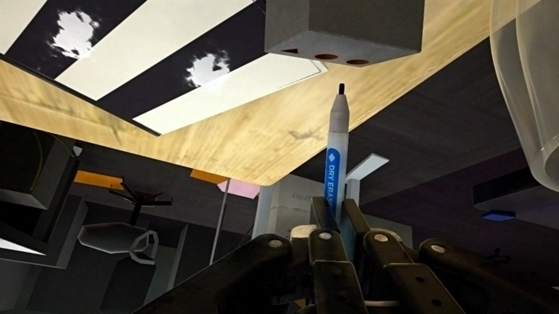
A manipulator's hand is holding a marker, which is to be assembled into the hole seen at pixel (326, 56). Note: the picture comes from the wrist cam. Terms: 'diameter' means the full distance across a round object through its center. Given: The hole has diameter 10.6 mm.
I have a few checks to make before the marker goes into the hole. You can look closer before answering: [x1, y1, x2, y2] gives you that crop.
[270, 30, 400, 160]
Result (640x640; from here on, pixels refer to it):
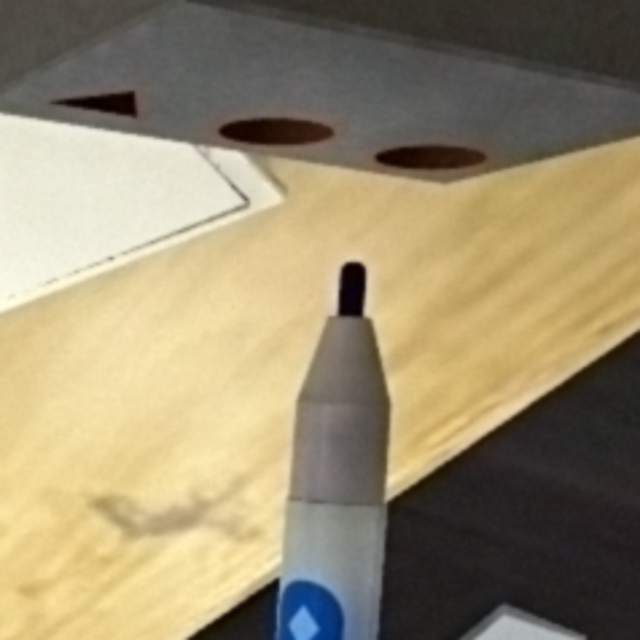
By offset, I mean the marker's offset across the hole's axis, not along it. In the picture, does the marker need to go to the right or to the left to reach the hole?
It needs to go to the left.
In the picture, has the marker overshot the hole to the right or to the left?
It has overshot to the right.
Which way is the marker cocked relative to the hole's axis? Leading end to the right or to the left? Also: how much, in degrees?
1° right
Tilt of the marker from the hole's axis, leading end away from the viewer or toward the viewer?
toward
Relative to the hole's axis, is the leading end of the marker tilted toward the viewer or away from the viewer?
toward
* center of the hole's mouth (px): (276, 132)
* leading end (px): (354, 261)
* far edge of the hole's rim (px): (276, 145)
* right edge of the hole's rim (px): (334, 132)
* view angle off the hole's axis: 77°
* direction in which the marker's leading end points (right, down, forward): [0.04, -0.99, -0.17]
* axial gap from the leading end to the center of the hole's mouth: 11.7 mm
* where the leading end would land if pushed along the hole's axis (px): (361, 133)
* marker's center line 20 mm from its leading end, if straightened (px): (342, 478)
